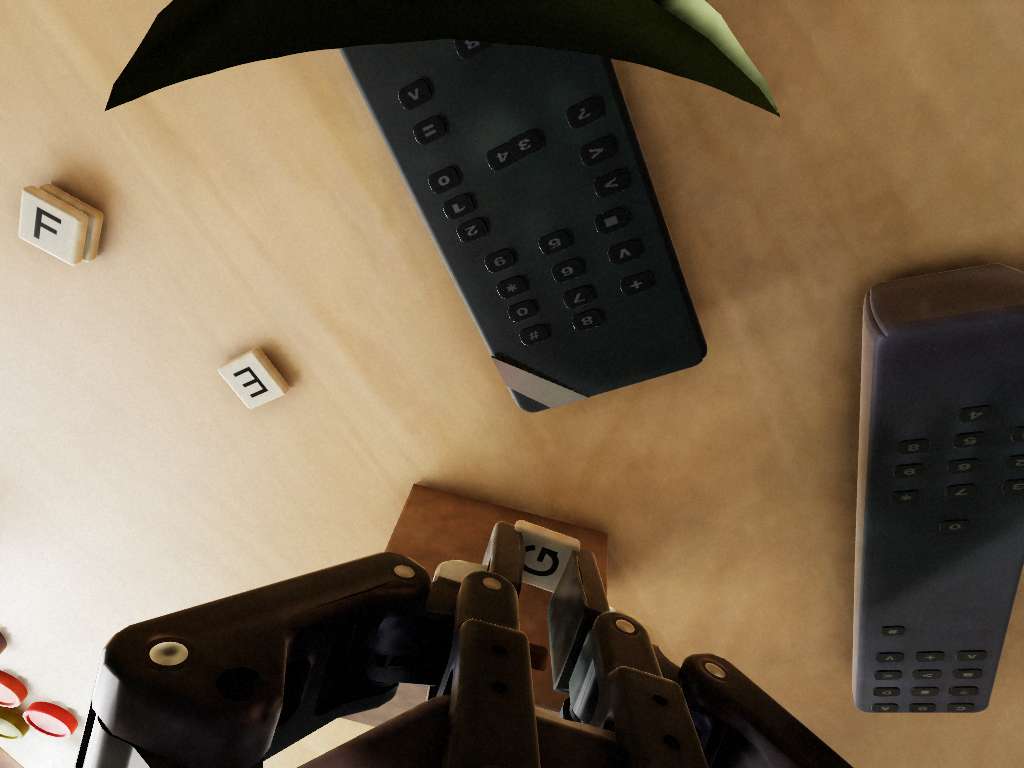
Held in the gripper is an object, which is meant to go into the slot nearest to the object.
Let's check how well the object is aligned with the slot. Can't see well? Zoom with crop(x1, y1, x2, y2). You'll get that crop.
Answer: crop(430, 500, 640, 710)
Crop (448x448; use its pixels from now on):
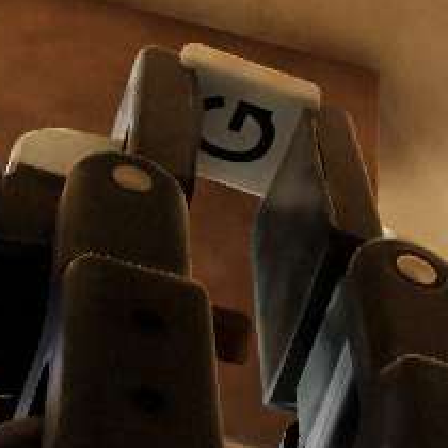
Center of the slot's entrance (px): [172, 320]
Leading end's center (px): [209, 170]
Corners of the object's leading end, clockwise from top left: [146, 137], [276, 182], [273, 205], [140, 158]
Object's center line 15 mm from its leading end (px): [245, 91]
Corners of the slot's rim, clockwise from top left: [100, 275], [253, 315], [247, 367], [89, 325]
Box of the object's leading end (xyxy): [140, 137, 276, 205]
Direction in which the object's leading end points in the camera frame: [-0.30, 0.84, 0.46]
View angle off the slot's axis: 34.6°
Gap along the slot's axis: 25 mm
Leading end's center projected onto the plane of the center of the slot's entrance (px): [172, 283]
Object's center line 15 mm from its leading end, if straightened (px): [233, 95]
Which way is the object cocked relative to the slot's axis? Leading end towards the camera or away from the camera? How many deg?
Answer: Towards, 6.1°
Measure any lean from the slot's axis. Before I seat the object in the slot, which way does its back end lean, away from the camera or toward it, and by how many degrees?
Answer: Away from the camera, by 6.1 degrees.
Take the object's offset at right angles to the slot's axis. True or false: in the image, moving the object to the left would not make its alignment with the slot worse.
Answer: False
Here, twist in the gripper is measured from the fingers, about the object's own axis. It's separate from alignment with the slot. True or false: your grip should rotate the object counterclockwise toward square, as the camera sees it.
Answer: True
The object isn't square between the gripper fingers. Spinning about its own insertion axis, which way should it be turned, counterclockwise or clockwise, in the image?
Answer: counterclockwise
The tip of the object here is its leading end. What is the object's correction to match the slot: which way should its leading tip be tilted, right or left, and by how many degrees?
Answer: Right, 4.5 degrees
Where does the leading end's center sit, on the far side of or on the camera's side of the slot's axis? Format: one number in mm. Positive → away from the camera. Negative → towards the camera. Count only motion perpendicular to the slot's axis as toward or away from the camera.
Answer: 6
